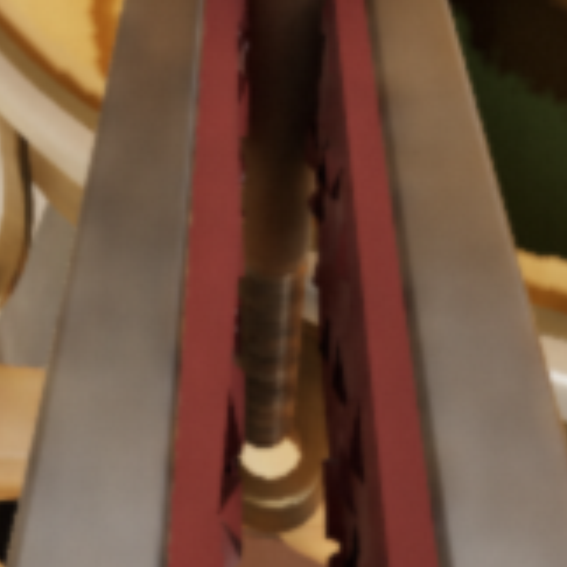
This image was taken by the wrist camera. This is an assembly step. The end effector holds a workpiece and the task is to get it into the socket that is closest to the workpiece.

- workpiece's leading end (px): [261, 418]
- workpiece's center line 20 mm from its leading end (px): [269, 288]
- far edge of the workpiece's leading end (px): [259, 385]
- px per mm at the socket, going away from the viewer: 10.3
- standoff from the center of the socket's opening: 0.34 cm
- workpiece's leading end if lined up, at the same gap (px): [267, 417]
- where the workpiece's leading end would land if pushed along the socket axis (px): [262, 441]

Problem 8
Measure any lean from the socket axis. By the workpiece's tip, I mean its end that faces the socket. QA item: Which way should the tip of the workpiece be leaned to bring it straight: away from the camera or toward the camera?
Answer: The tip should be leaned 4° toward the camera.

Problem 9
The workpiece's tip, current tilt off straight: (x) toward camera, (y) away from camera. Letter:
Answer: y

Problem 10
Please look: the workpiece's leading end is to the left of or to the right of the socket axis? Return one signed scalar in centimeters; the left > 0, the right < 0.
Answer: 0.07

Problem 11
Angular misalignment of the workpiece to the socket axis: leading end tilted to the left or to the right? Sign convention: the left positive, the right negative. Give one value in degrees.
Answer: 4
